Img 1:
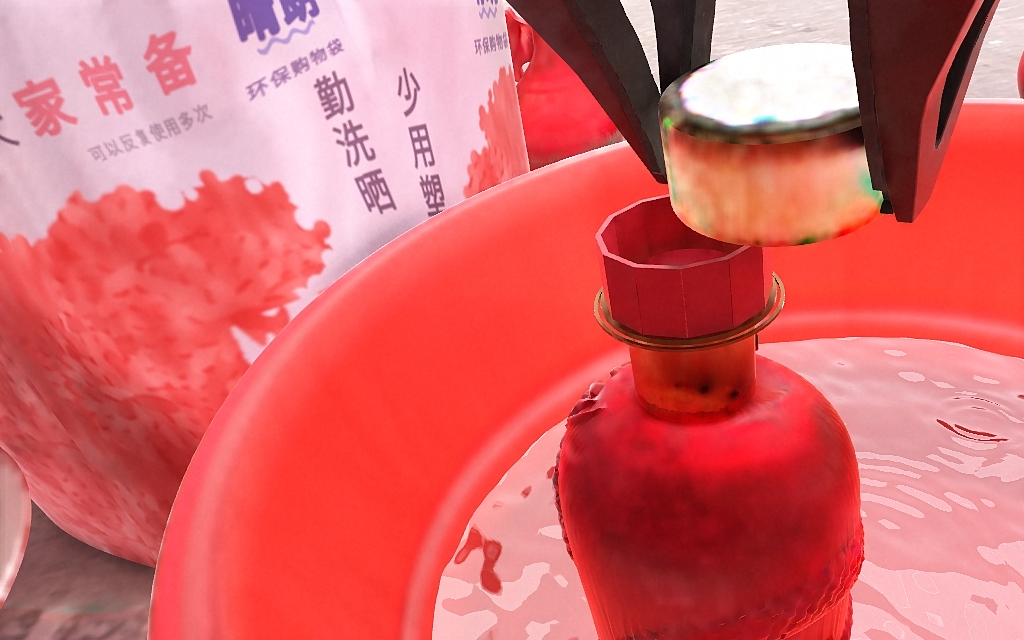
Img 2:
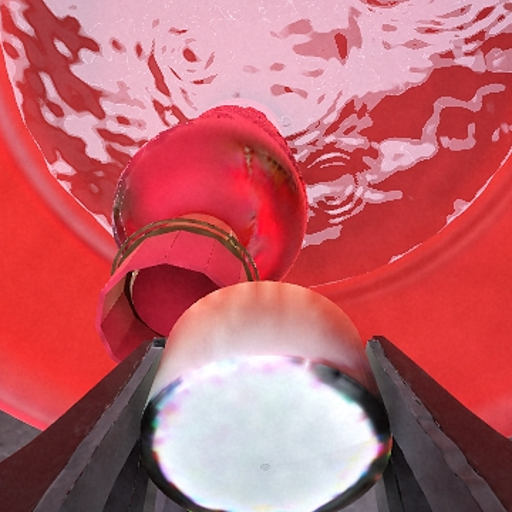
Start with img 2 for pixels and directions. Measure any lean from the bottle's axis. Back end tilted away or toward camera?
away

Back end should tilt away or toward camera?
toward

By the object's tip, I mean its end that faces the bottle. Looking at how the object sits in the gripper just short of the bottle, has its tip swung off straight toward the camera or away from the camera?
Its tip has swung 3.9° toward the camera.

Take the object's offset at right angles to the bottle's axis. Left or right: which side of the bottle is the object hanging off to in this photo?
right

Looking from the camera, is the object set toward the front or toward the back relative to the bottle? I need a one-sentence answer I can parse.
It is set toward the front.

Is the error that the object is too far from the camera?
No

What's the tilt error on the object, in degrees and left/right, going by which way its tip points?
2.5° left

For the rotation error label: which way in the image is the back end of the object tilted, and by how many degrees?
Right, 2.5°

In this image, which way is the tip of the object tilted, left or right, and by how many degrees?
Left, 2.5 degrees
